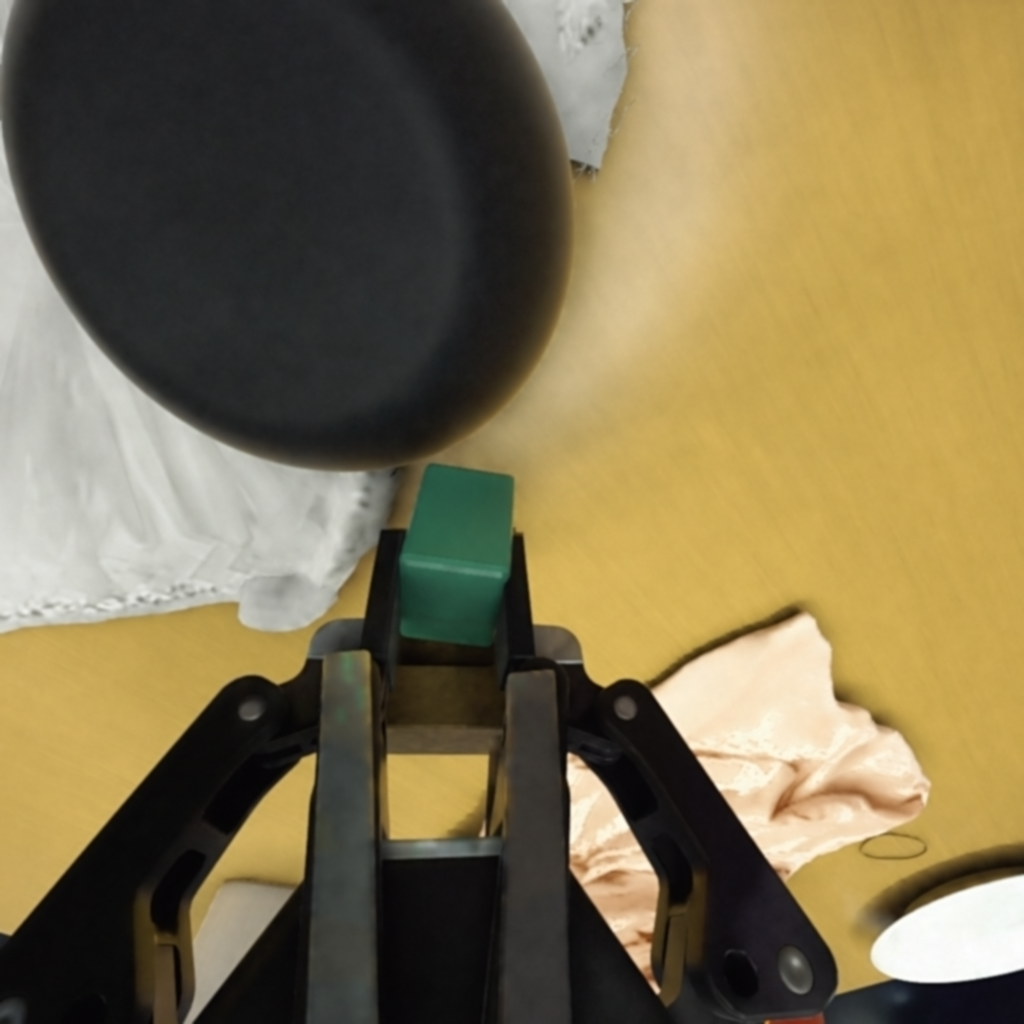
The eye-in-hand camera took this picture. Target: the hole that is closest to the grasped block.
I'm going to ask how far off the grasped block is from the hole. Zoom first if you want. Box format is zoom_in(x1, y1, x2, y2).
zoom_in(360, 500, 590, 730)
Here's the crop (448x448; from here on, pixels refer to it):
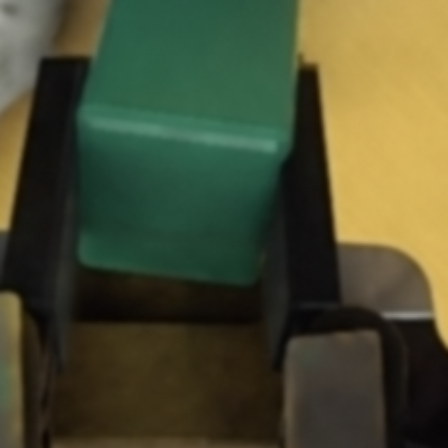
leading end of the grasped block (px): (184, 176)
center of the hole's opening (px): (172, 198)
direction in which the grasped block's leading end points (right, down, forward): [-0.16, 0.71, 0.68]
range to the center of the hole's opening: 17.0 cm
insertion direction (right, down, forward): [-0.07, 0.66, 0.75]
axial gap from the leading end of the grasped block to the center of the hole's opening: 4.7 mm
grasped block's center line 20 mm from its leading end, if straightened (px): (181, 108)
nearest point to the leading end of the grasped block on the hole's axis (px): (171, 184)
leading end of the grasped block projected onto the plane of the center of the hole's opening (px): (184, 190)
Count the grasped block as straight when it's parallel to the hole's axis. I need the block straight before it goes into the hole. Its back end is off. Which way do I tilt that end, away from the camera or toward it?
Toward the camera.
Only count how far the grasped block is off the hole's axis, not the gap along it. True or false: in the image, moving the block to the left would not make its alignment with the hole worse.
True
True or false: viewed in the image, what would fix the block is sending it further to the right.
False
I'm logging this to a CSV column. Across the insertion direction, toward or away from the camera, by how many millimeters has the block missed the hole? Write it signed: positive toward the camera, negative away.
-1.4
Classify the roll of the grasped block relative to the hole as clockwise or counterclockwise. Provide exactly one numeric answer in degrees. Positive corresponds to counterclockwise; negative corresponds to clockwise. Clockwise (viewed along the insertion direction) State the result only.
-3.9
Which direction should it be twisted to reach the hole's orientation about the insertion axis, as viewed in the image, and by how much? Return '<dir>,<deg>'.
counterclockwise,3.9
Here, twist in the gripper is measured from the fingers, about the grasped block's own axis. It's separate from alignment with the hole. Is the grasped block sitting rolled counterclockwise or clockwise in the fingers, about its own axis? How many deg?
5.8° clockwise
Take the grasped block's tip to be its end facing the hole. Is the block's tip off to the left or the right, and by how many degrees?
The left, 5.6°
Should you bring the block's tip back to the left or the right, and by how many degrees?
The right, 5.6°
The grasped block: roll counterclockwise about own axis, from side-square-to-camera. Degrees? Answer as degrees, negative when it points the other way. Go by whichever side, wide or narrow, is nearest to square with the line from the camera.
-1.9
